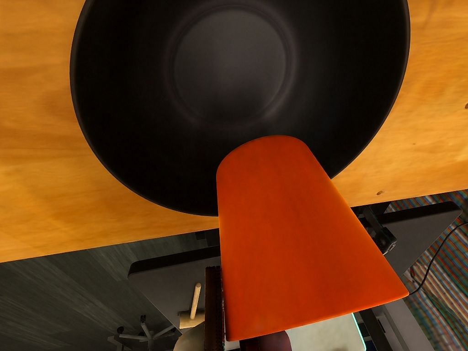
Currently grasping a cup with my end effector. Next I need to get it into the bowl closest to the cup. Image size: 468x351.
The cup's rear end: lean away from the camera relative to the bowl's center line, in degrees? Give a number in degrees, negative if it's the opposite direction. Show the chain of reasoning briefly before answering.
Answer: Leading end at (261, 163)
50 mm back along its center line: (288, 243)
If it were straight, that would be at (287, 235)
The difference has a component of 10.4 px farther from the camera
At about 0.95 px/mm, that's 10.4 / 0.95 = 10.9 mm
Its rear end leans asin(10.9 / 50) = 13° that way, so its leading end points closer to the camera
Answer: 13

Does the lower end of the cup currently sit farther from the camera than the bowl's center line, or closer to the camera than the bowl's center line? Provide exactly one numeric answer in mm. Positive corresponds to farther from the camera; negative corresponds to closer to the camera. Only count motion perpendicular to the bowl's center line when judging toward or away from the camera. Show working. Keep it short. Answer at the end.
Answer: Leading end at (261, 163), bowl at (250, 124)
Gap along the axis ≈ 6.3 mm
Pushed straight in, it lands at (258, 156)
Its miss has a component of 33.1 px farther from the camera
Scale that way ≈ 1.3 px/mm
Offset = 33.1 / 1.3 = 25.5 mm
Answer: 25.5

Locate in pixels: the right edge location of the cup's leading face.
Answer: (304, 148)

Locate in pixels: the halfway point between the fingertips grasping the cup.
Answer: (227, 275)

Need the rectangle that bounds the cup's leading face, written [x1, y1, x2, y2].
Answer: [217, 133, 304, 186]

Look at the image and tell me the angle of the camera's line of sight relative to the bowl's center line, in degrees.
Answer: 37°

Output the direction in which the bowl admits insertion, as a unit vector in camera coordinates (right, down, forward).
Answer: [-0.17, -0.71, 0.69]

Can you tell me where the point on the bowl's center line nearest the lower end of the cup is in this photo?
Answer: (253, 131)
